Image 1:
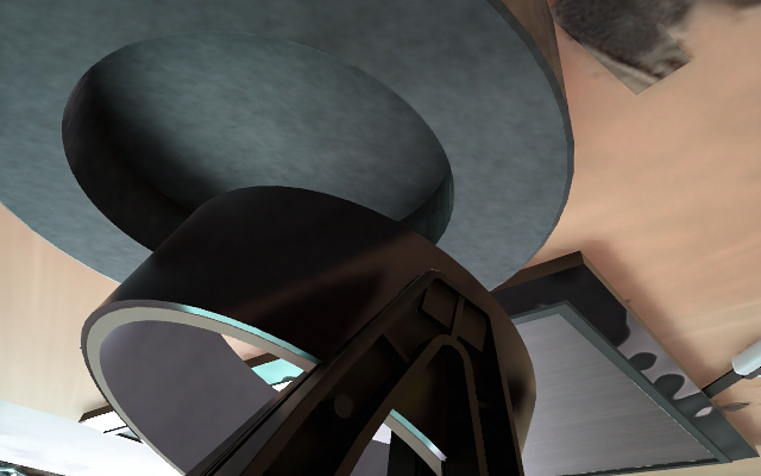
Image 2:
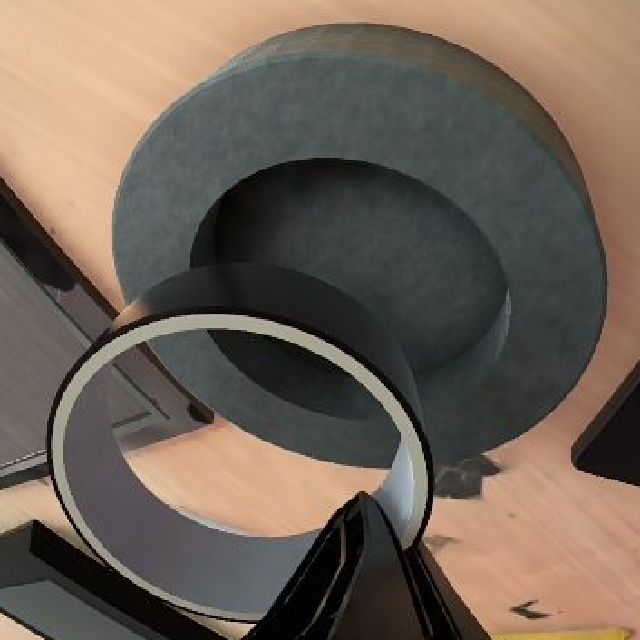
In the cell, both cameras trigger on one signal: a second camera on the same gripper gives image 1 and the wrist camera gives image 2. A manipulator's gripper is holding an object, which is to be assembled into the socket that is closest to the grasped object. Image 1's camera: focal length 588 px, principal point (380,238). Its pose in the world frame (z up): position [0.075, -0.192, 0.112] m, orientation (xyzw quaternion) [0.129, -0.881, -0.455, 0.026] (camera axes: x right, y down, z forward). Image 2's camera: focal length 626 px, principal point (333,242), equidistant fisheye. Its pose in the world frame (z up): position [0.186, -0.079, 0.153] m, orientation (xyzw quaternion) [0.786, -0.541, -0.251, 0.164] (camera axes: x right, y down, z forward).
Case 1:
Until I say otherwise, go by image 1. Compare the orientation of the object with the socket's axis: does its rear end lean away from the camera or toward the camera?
Toward
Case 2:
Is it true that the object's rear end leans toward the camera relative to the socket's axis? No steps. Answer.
Yes
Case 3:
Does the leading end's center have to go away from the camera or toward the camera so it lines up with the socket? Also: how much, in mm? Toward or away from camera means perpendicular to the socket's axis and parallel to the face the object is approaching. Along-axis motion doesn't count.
Toward, 12.6 mm
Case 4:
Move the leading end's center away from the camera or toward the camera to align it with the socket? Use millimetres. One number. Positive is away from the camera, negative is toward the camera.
-12.6
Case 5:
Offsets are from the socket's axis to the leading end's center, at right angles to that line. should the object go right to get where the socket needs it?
no
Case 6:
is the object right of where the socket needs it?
yes
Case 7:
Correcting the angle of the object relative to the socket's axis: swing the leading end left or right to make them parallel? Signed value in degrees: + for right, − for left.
-21
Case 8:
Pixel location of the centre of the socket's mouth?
(263,195)
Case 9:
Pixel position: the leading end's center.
(342,344)
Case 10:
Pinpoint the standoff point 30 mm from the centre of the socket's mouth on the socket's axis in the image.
(235,312)
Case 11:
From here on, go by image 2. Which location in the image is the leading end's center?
(250,423)
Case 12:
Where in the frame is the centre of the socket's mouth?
(343,309)
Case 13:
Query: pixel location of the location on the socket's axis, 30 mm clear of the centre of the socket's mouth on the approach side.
(315,391)
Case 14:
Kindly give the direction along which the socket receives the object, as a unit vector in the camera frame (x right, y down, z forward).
[0.22, -0.53, 0.82]
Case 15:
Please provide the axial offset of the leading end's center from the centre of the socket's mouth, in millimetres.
27.2 mm
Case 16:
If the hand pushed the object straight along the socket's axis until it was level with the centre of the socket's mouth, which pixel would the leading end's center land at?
(280,353)
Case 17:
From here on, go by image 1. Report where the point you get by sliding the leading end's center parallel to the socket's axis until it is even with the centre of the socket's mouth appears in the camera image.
(354,243)
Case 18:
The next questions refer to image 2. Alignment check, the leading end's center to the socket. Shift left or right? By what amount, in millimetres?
Right, 11.5 mm
